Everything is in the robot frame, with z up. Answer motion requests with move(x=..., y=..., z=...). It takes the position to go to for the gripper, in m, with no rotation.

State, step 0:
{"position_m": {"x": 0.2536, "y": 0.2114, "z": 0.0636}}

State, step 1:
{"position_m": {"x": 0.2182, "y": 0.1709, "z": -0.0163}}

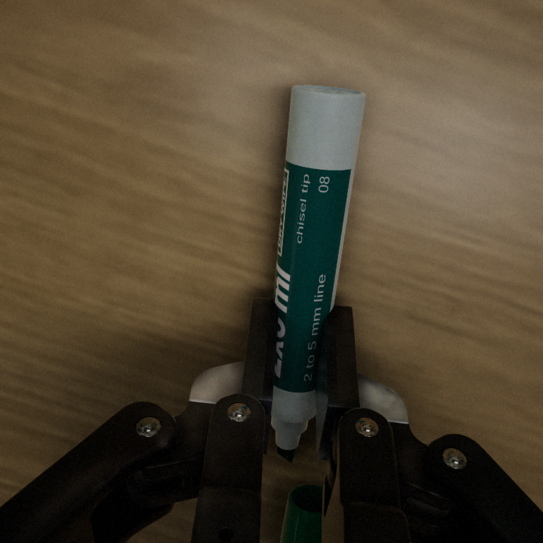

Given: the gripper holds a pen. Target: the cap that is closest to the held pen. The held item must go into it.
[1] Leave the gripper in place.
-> move(x=0.2182, y=0.1709, z=-0.0163)
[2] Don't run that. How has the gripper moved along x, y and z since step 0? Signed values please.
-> {"x": -0.0354, "y": -0.0405, "z": -0.0799}
